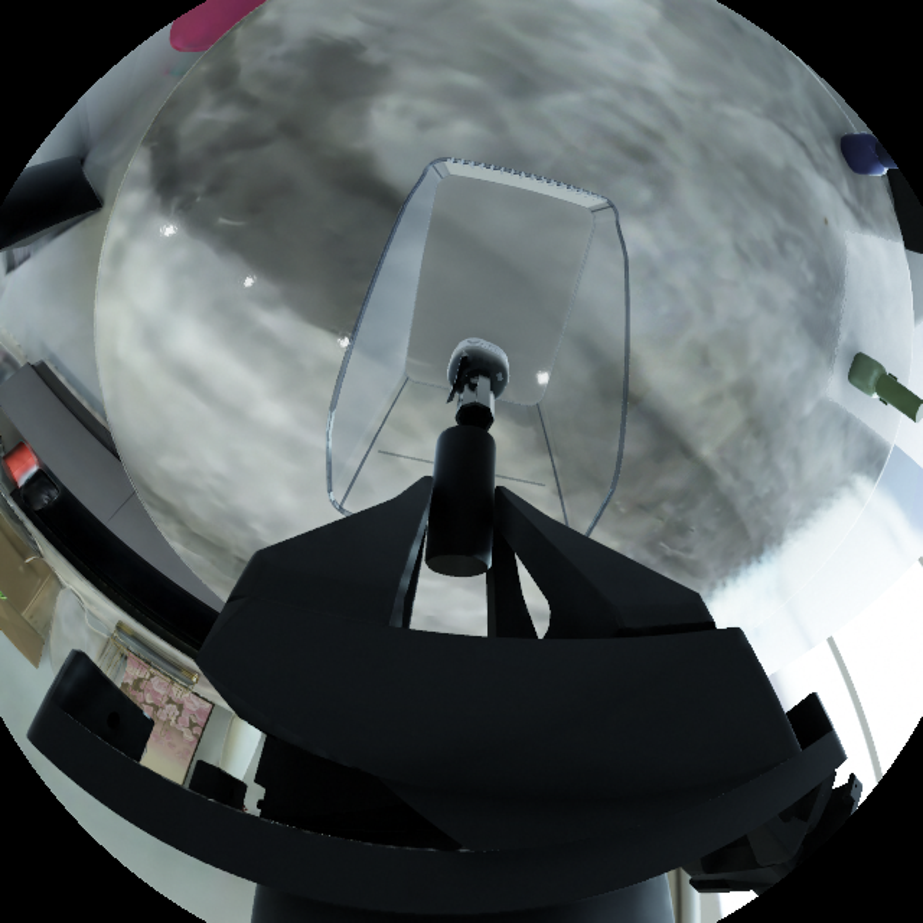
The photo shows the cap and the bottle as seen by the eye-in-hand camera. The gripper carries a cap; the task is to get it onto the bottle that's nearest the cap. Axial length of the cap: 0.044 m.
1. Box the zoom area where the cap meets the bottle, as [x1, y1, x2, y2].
[300, 290, 590, 580]
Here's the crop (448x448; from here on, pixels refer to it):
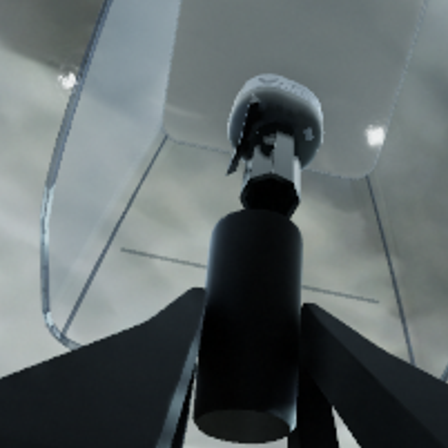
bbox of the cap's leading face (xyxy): [211, 208, 302, 268]
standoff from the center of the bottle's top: 24.6 mm
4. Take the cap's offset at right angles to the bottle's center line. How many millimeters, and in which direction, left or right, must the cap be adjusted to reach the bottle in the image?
2.2 mm, right
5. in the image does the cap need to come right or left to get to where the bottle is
right
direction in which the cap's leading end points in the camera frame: [0.06, -0.79, 0.61]
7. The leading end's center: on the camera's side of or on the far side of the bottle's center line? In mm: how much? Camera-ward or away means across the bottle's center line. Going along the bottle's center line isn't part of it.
camera's side, 2.4 mm
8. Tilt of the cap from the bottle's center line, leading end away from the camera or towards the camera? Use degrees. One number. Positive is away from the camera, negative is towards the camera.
-18.3
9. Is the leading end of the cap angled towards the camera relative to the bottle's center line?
yes
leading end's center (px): (256, 240)
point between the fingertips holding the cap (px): (249, 321)
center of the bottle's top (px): (269, 199)
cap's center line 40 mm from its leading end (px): (244, 407)
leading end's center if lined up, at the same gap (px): (265, 250)
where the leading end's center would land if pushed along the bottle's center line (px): (262, 190)
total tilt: 18.3°
